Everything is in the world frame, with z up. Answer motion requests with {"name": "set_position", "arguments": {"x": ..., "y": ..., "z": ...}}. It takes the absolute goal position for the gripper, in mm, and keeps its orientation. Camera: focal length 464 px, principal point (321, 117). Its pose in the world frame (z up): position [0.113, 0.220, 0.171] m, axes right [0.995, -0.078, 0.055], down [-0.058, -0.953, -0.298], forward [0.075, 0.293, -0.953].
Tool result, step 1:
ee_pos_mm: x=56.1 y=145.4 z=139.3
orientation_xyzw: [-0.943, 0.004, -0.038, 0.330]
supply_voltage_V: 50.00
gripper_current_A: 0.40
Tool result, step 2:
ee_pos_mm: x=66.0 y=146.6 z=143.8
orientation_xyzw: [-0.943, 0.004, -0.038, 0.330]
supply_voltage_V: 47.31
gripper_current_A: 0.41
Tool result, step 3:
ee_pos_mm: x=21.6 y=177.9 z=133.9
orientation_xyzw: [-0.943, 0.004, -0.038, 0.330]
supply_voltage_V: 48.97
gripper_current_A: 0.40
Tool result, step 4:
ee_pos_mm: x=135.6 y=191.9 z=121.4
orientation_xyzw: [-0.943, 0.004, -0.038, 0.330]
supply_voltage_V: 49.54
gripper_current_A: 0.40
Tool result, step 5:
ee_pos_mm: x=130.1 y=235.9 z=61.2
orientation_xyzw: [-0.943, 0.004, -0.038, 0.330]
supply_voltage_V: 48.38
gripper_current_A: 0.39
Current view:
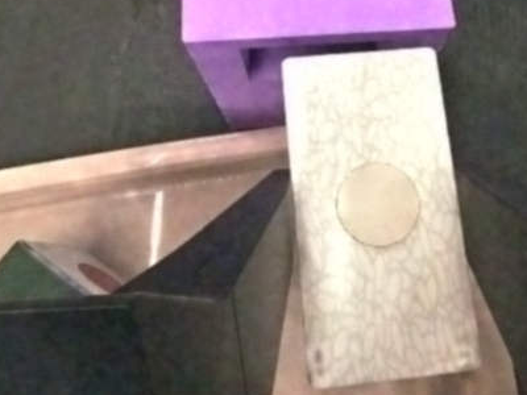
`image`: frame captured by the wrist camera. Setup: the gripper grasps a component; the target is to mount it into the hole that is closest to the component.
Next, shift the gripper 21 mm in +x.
{"name": "set_position", "arguments": {"x": 151.1, "y": 235.9, "z": 61.2}}
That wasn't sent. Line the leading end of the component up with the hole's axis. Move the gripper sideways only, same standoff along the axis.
{"name": "set_position", "arguments": {"x": 120.8, "y": 235.9, "z": 57.3}}
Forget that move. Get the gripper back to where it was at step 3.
{"name": "set_position", "arguments": {"x": 21.6, "y": 177.9, "z": 133.9}}
